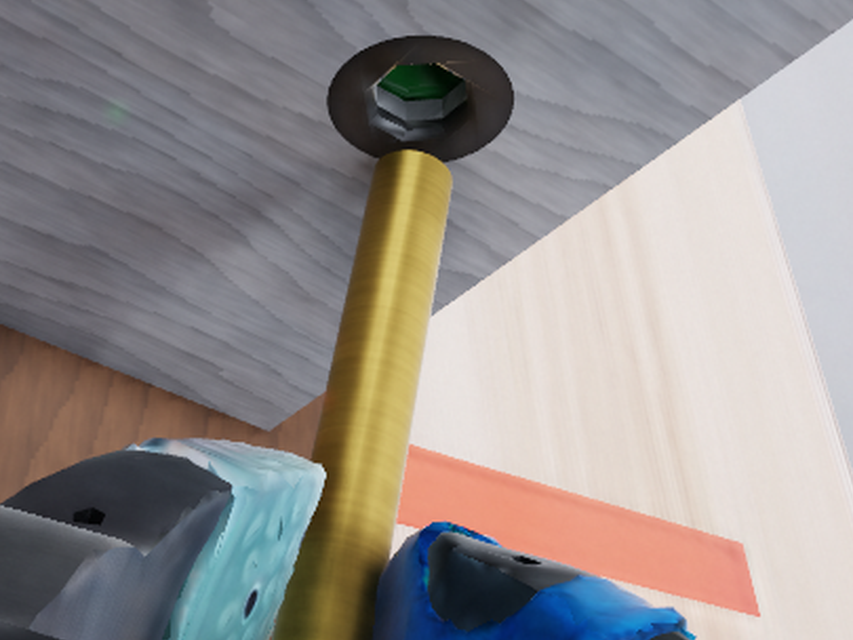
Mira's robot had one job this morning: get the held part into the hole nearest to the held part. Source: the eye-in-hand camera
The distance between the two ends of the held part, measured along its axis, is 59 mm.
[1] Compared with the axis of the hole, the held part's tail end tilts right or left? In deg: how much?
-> 8° left
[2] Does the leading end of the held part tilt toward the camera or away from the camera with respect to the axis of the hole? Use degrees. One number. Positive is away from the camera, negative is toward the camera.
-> 1
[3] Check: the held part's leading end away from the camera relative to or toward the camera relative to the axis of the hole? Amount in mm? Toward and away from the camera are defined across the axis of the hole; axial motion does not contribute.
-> 7.9 mm away
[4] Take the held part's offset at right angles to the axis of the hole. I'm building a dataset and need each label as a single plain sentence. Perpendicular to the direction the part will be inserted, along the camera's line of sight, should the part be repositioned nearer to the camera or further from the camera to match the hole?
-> It should be repositioned nearer to the camera.
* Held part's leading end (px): [413, 173]
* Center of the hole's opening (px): [421, 102]
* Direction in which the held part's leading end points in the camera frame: [0.17, -0.74, 0.65]
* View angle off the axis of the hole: 46°
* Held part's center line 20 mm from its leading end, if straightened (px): [411, 339]
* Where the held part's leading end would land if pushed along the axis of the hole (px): [413, 157]
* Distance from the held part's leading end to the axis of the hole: 8.0 mm
